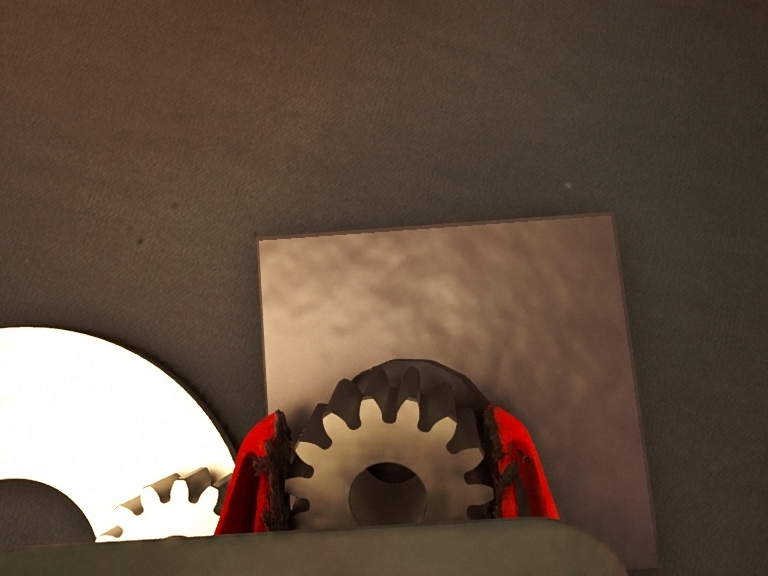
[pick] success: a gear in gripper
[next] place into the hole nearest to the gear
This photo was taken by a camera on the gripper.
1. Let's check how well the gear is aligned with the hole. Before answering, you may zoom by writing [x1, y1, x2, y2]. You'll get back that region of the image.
[160, 166, 570, 576]
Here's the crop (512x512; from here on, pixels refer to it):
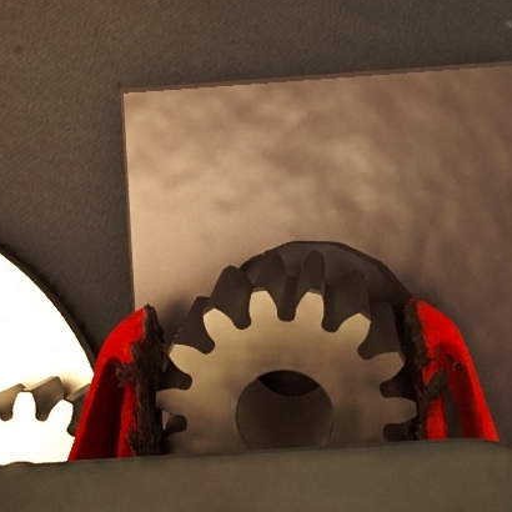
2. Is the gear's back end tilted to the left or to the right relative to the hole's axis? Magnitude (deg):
left, 5°
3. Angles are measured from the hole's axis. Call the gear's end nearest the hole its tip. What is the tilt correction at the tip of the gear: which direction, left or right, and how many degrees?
Left, 5°
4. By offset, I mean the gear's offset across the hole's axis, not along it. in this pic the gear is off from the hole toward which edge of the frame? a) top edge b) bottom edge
a
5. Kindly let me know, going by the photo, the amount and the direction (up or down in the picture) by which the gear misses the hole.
Up, 0.8 mm
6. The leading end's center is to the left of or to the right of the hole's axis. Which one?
left
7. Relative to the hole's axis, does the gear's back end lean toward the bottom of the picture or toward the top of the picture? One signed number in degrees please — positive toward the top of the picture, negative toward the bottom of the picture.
-16
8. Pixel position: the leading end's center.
x=291, y=357
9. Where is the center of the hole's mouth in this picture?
x=314, y=357
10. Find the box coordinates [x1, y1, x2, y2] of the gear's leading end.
[181, 248, 404, 462]
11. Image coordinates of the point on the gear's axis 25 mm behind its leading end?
x=284, y=415
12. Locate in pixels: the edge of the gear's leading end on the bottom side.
x=293, y=463
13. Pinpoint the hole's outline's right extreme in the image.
x=430, y=356
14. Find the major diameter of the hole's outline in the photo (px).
239 px
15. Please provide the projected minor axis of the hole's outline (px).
231 px
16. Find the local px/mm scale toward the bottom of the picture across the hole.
5.2
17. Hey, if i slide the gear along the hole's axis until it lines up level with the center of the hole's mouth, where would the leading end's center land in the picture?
x=289, y=353
